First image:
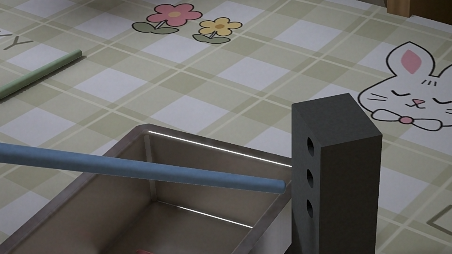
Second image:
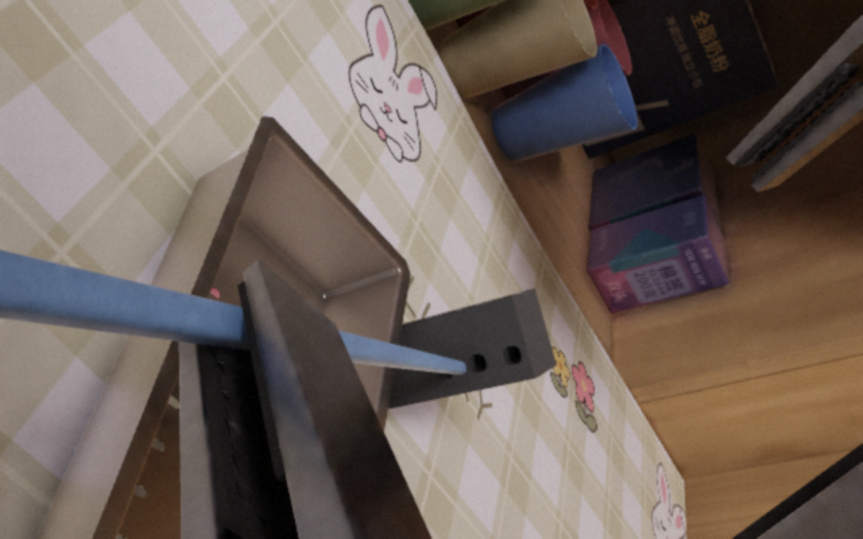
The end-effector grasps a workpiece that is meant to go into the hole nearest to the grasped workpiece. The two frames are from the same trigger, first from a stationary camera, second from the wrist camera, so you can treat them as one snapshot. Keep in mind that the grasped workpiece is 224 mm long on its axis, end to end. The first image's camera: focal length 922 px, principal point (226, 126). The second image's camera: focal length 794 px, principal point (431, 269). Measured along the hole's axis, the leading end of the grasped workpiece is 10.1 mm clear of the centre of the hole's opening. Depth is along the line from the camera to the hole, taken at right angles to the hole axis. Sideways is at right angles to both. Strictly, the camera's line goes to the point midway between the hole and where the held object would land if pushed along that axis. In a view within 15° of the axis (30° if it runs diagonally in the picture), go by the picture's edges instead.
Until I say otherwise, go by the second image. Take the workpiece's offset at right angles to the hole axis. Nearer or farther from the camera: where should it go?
nearer
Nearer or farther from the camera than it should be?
farther
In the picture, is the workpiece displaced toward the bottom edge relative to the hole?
No
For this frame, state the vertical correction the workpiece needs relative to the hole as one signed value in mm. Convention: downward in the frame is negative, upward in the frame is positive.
-1 mm
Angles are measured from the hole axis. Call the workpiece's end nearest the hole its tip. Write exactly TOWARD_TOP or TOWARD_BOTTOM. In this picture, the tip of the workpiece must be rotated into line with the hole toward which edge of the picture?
TOWARD_TOP
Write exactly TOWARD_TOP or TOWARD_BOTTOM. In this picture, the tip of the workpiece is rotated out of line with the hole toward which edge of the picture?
TOWARD_BOTTOM
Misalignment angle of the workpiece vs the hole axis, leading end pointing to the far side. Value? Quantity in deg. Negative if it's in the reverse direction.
+16
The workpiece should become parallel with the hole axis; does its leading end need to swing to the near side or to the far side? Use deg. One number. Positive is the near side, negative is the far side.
+16
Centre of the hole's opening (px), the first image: (310, 178)
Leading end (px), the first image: (285, 187)
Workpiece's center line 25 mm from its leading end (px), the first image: (222, 180)
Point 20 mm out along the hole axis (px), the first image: (261, 189)
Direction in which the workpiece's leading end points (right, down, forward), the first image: [0.98, 0.13, 0.18]
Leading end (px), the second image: (460, 368)
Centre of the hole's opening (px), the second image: (477, 363)
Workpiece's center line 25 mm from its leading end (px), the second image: (442, 364)
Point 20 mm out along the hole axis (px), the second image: (455, 374)
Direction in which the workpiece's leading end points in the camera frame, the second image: [0.29, 0.16, 0.94]
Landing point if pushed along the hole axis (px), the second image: (471, 362)
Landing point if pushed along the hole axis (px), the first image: (309, 182)
